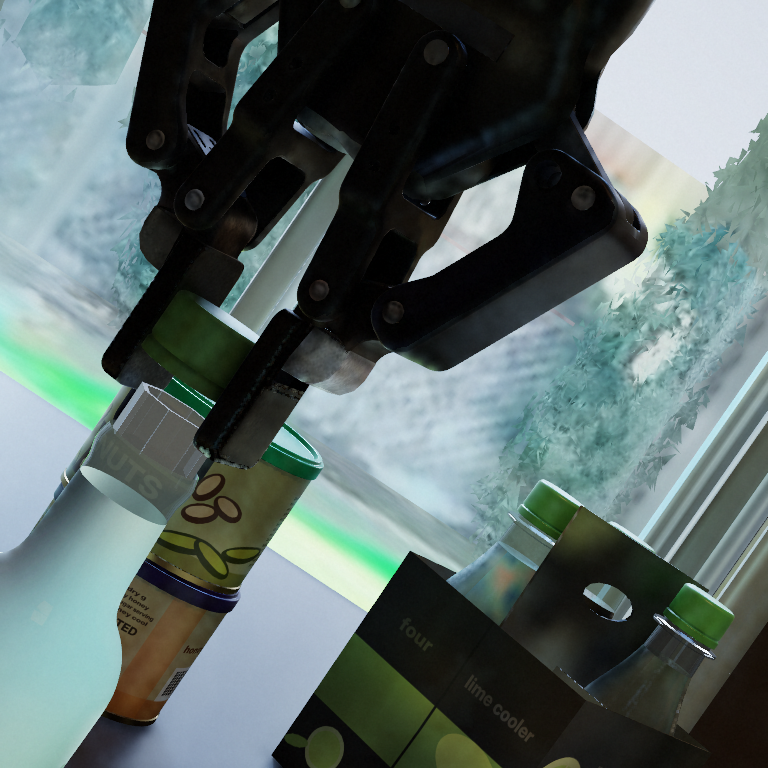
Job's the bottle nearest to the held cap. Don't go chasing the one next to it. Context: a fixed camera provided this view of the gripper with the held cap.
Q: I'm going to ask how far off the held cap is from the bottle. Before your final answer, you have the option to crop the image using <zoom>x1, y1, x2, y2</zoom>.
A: <zoom>80, 270, 300, 490</zoom>
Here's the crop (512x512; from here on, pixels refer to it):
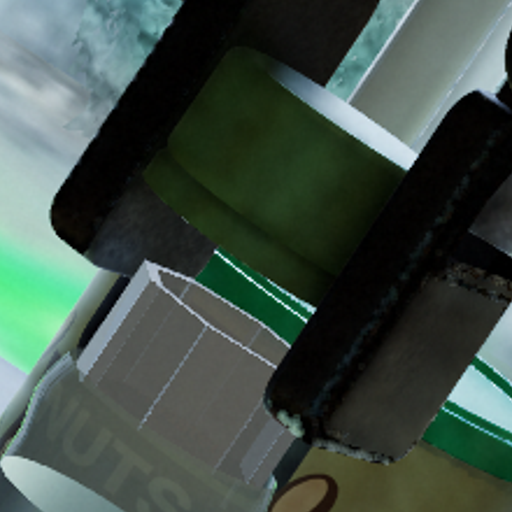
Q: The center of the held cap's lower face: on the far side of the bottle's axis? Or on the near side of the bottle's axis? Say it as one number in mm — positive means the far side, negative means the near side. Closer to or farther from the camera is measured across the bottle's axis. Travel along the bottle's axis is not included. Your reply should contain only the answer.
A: -0.8
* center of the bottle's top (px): (236, 324)
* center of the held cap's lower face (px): (258, 252)
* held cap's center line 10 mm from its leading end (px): (315, 169)
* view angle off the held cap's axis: 83°
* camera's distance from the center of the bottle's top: 45.9 cm
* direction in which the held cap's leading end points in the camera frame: [-0.57, 0.82, 0.07]
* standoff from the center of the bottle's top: 7.3 mm
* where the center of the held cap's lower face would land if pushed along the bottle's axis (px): (217, 313)
